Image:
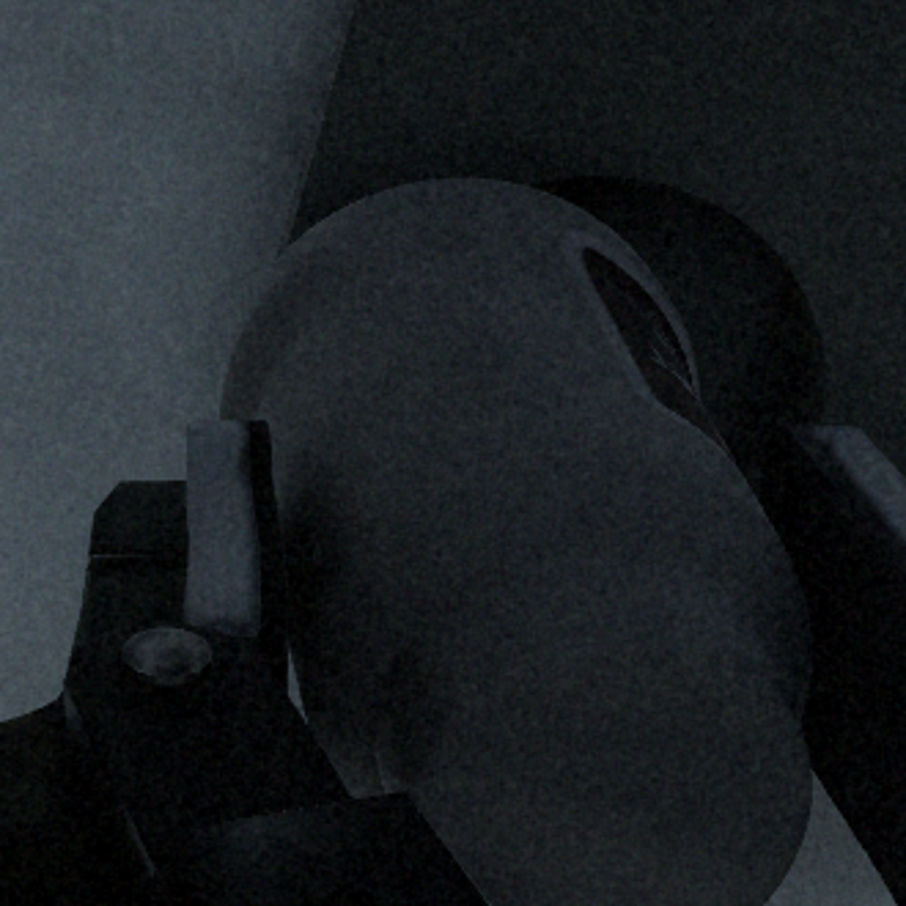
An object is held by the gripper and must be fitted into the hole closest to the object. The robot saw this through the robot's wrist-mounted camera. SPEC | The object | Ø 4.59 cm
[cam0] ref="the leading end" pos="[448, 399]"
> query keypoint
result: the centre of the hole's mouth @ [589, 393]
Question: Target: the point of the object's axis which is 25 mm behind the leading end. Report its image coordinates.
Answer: [488, 509]
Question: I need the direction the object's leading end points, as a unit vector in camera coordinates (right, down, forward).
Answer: [0.00, -0.30, 0.95]
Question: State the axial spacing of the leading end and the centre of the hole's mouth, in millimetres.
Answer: 13
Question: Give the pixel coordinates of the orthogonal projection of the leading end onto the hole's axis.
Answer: [599, 447]
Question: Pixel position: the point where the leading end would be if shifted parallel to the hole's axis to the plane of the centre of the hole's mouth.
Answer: [447, 347]
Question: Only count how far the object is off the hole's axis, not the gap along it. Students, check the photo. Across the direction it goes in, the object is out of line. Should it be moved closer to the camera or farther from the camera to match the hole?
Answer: Farther
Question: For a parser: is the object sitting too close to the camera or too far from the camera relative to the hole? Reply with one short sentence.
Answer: It is too close to the camera.
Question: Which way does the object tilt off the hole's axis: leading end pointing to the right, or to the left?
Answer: Left
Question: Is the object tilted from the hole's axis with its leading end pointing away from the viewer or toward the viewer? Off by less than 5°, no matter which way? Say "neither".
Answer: neither
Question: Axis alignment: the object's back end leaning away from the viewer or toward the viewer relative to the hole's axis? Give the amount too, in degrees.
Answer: 1° toward
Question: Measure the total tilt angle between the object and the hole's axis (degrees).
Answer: 8
